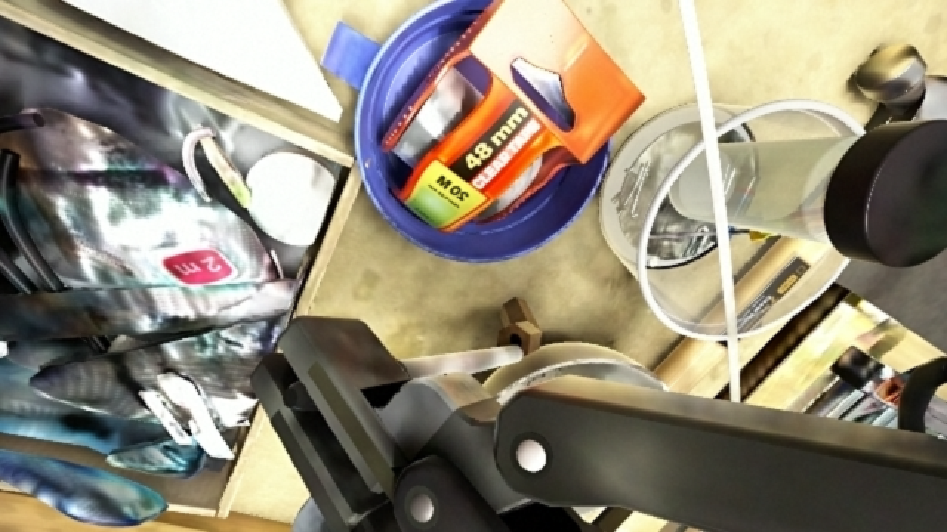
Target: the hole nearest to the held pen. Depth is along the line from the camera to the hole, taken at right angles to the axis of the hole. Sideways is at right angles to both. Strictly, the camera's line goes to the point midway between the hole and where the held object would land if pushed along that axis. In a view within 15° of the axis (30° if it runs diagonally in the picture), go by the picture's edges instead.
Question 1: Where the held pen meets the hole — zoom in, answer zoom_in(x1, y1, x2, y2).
zoom_in(450, 260, 600, 410)
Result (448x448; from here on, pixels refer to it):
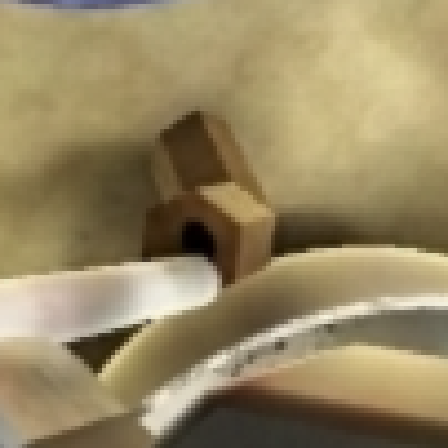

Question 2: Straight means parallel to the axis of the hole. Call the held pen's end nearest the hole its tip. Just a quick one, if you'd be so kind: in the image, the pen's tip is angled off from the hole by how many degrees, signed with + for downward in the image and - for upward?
+3.6°

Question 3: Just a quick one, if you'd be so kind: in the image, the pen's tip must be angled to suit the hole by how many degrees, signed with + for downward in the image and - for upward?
-3.6°

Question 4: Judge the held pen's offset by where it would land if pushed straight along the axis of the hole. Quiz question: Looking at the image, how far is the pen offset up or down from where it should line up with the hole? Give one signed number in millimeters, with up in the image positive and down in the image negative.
-5.7 mm

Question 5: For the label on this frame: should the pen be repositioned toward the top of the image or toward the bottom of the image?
Top
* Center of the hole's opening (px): (189, 246)
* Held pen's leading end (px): (196, 280)
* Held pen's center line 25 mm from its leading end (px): (149, 290)
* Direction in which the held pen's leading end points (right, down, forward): [0.38, 0.14, 0.91]
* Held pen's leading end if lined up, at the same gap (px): (188, 247)
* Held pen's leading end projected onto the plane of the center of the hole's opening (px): (197, 280)
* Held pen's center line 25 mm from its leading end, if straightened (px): (151, 300)
